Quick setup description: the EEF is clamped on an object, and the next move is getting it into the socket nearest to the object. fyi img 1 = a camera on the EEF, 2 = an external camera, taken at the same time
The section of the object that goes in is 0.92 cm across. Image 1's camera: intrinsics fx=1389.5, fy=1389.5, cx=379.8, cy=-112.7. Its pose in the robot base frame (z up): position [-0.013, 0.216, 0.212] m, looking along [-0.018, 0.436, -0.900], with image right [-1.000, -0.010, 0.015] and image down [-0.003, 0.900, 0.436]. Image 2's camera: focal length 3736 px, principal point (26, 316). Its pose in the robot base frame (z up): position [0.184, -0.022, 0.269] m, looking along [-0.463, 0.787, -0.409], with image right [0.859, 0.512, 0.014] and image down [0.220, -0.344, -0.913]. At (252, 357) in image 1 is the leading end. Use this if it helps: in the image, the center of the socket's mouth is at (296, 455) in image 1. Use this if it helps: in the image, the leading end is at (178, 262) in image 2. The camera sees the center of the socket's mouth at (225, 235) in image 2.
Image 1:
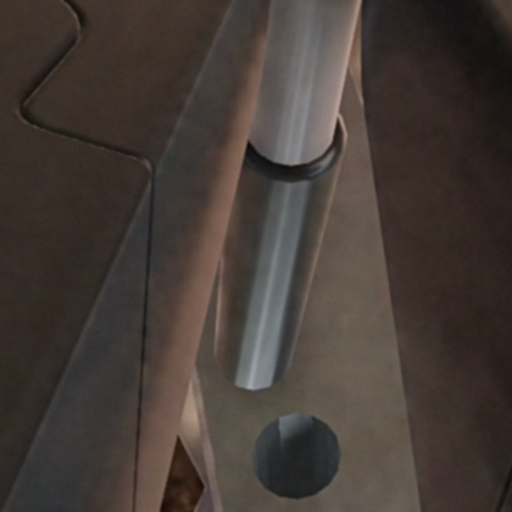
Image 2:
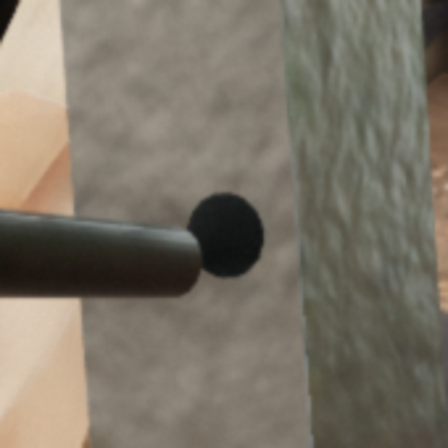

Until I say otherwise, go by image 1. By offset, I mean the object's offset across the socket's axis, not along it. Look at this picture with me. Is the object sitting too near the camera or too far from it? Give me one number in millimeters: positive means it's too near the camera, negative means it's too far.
-1.1 mm

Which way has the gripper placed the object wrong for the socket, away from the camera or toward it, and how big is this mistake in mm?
Away from the camera, 1.1 mm.

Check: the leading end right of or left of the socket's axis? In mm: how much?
left, 4.2 mm

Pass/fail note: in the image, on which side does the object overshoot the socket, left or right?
Left

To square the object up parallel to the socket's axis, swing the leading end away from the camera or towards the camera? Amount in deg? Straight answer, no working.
towards, 6 deg
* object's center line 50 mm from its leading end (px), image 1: (297, 82)
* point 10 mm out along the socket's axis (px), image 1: (294, 411)
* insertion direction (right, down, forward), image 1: [-0.02, 0.76, 0.65]
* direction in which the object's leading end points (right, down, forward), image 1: [-0.14, 0.69, 0.71]
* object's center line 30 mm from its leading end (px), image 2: (27, 254)
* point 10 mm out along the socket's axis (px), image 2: (187, 242)
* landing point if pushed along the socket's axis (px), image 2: (256, 248)
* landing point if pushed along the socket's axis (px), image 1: (259, 450)

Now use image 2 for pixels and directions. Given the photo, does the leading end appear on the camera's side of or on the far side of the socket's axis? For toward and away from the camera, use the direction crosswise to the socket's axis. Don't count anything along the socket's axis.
camera's side

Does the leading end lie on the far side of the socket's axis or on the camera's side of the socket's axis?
camera's side
